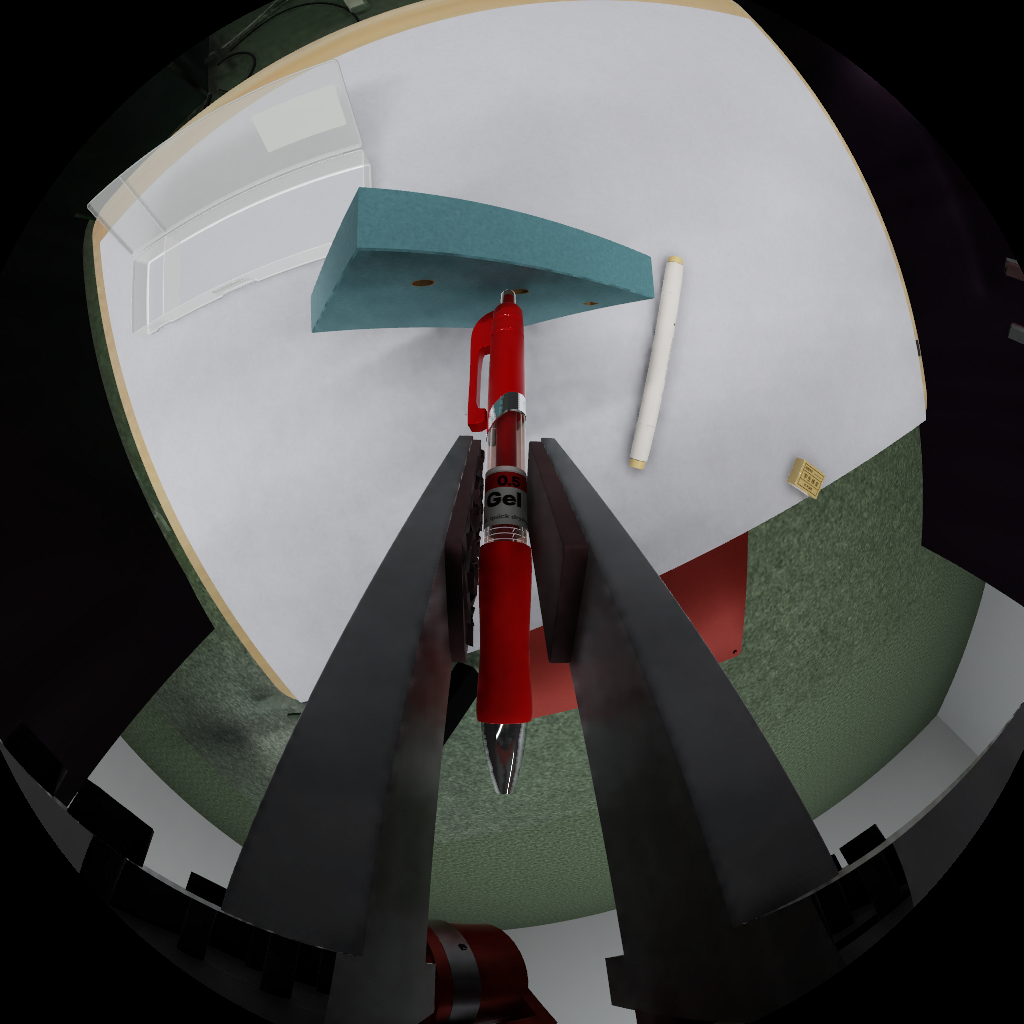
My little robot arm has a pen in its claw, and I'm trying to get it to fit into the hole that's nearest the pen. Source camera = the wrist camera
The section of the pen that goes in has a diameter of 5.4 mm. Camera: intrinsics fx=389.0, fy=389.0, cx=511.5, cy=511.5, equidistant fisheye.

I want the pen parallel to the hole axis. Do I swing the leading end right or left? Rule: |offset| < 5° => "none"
none
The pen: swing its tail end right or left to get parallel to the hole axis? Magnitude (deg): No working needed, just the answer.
1° right
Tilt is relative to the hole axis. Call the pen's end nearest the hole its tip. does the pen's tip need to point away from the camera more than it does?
no
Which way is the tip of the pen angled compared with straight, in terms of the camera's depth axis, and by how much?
Away from the camera, 41°
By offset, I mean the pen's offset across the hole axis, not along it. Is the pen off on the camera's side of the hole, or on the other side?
the camera's side
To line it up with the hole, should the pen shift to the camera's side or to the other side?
the other side
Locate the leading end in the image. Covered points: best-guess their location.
[508, 293]
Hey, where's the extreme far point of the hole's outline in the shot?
[518, 293]
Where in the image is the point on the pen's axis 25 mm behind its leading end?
[507, 335]
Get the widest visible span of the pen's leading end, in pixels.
14
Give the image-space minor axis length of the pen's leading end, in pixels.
11
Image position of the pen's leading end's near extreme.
[508, 287]
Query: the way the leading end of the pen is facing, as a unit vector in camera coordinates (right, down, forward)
[0.00, -0.92, 0.40]
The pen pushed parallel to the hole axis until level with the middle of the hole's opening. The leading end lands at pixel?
[508, 289]
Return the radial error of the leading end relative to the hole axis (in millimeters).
5.5
